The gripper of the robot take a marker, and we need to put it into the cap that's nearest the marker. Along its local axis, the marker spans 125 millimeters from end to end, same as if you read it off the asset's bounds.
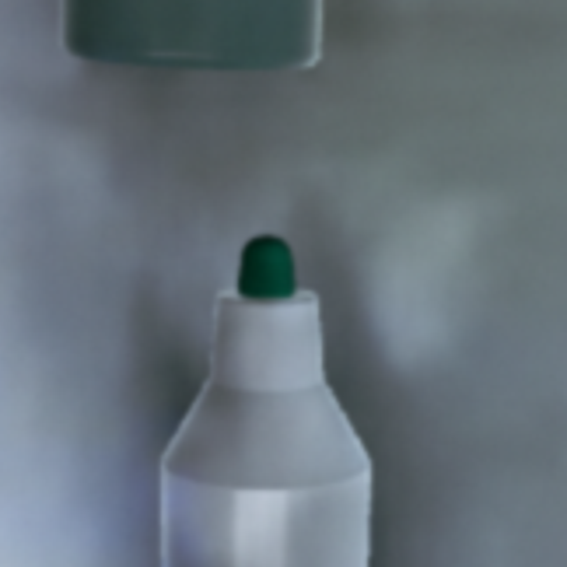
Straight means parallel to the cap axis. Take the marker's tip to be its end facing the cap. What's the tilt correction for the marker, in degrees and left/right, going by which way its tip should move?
2° right
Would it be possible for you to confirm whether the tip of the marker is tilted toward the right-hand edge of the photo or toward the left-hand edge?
It is tilted toward the left-hand edge.
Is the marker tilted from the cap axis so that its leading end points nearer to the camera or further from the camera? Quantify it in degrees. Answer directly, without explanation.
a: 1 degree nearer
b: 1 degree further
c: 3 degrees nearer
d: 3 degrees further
d
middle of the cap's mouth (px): [190, 57]
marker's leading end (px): [267, 236]
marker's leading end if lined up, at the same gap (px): [187, 232]
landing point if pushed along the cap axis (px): [273, 62]
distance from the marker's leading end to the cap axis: 5.5 mm
